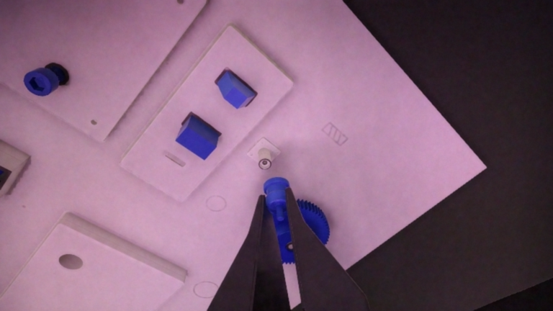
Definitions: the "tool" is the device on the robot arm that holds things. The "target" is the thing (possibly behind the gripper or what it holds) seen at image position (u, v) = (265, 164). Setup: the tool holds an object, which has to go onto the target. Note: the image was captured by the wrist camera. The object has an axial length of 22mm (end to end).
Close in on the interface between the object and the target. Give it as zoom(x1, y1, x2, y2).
zoom(230, 120, 350, 240)
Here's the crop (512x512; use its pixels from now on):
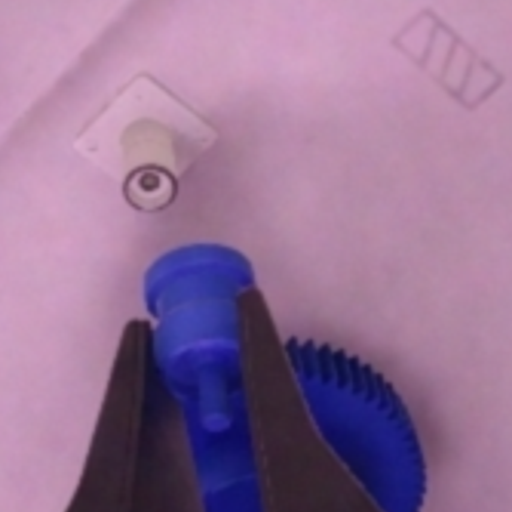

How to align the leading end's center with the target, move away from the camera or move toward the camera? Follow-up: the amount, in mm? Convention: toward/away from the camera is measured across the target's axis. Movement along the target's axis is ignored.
away, 5 mm

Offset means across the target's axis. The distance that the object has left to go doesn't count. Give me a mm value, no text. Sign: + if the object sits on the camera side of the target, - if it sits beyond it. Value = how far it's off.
5

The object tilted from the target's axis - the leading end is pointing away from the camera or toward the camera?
toward

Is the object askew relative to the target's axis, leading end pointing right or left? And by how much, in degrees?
left, 1 degree

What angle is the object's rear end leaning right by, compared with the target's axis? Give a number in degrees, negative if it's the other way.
1
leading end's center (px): (197, 276)
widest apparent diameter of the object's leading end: 112 px
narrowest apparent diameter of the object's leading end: 68 px
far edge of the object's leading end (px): (200, 309)
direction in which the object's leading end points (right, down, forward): [-0.11, -0.73, 0.67]
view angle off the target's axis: 32 degrees

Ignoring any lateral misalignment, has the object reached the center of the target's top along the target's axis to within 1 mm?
no
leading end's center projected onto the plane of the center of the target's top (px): (182, 156)
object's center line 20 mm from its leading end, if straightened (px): (210, 374)
